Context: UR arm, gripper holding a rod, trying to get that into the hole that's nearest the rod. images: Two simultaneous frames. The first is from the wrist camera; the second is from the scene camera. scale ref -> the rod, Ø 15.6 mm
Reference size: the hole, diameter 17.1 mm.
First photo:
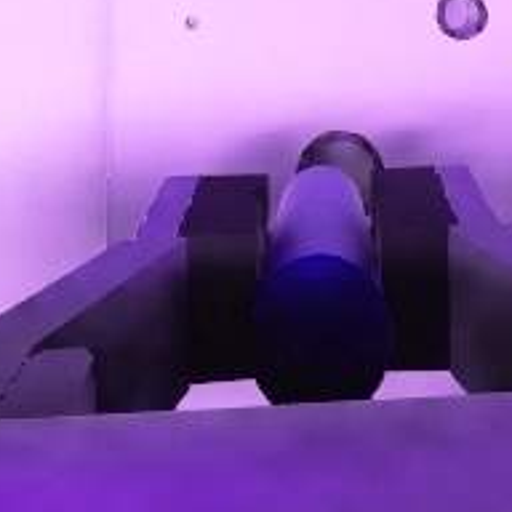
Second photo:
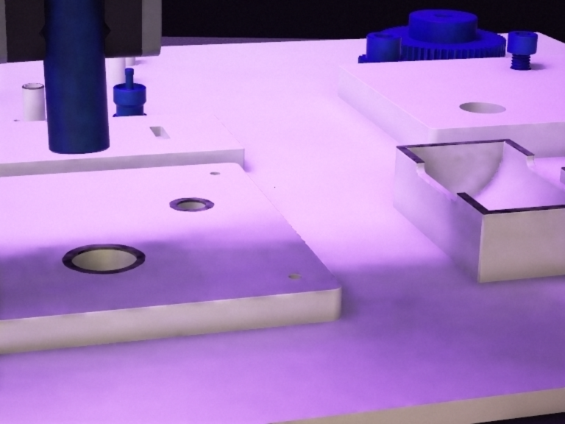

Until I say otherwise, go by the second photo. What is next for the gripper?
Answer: Tilt the rod's rear end 7° toward the viewer, pivoting on its leading end. Move the rod 0.55 cm to the right and 0.40 cm toward the viewer. Then push it straight in.

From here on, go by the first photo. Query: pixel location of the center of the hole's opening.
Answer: (340, 178)

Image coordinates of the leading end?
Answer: (321, 209)

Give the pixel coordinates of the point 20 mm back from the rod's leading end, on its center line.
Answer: (320, 245)

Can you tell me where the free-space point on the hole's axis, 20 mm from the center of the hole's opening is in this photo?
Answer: (345, 213)

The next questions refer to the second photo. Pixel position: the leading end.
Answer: (79, 149)

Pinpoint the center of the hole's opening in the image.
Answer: (104, 258)

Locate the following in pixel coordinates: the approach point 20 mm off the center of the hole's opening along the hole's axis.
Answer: (102, 186)

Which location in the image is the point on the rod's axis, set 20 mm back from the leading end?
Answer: (75, 72)

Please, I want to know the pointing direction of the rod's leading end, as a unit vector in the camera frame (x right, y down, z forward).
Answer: [0.02, 0.98, 0.21]

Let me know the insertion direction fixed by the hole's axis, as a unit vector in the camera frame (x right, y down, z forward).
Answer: [-0.02, 0.94, 0.33]

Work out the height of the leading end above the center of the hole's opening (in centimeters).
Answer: 2.89

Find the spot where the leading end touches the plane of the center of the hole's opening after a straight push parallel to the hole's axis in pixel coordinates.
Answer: (83, 253)

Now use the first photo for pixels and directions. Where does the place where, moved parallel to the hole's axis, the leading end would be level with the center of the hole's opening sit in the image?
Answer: (319, 158)
